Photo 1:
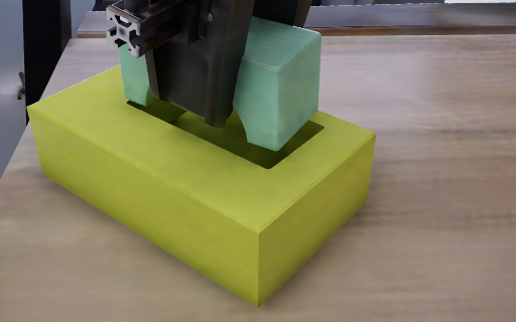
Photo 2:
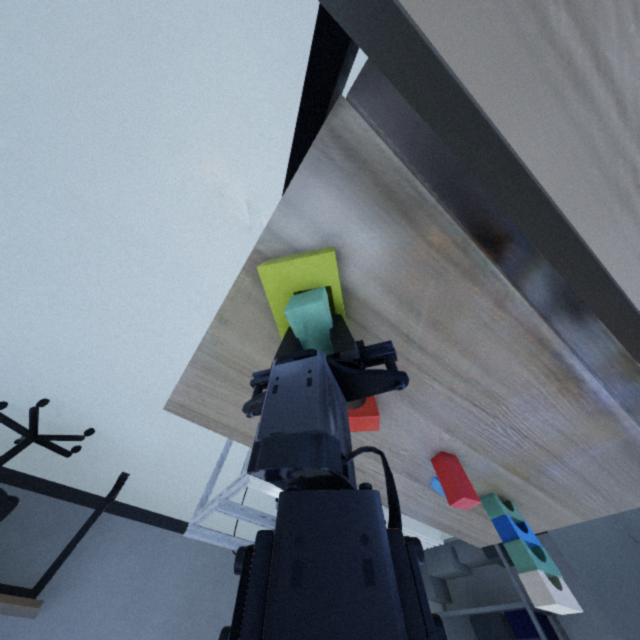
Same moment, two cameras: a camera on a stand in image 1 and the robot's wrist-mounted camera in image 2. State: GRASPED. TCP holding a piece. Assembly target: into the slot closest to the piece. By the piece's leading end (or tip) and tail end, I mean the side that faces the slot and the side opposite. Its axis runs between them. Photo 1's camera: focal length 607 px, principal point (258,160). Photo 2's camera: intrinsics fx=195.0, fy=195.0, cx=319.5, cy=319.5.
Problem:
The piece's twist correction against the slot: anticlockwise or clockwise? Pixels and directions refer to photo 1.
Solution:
The twist correction is clockwise.
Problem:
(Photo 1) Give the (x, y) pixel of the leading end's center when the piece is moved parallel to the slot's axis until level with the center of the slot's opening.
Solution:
(220,111)
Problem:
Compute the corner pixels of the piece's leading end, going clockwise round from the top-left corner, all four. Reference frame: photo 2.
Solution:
(291,295), (324,285), (345,345), (316,352)
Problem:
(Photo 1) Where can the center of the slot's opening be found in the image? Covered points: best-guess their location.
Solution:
(222,114)
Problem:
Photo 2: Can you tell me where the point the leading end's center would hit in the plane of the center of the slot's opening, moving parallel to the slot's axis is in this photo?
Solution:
(320,320)
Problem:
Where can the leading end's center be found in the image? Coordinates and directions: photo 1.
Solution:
(220,105)
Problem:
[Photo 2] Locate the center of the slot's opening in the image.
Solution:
(319,322)
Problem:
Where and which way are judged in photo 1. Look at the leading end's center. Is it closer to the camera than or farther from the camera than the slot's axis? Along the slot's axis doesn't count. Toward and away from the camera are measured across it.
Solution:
Farther
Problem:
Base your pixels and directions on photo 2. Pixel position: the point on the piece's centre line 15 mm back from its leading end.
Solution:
(318,331)
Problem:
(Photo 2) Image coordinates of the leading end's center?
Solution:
(319,322)
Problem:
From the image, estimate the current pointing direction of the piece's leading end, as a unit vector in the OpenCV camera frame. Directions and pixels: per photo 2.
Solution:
[0.06, -0.48, 0.87]
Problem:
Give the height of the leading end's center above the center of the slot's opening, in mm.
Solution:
3
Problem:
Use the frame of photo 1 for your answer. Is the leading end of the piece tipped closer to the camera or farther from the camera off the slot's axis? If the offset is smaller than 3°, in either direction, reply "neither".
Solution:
neither
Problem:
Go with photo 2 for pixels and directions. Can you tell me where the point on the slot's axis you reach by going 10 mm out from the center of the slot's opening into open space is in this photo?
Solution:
(318,328)
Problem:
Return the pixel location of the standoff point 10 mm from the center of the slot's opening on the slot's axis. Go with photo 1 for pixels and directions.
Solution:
(221,89)
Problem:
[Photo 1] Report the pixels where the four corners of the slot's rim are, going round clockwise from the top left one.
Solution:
(124,102), (187,70), (326,126), (268,170)
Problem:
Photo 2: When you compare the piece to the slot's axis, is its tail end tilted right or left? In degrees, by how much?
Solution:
1° left
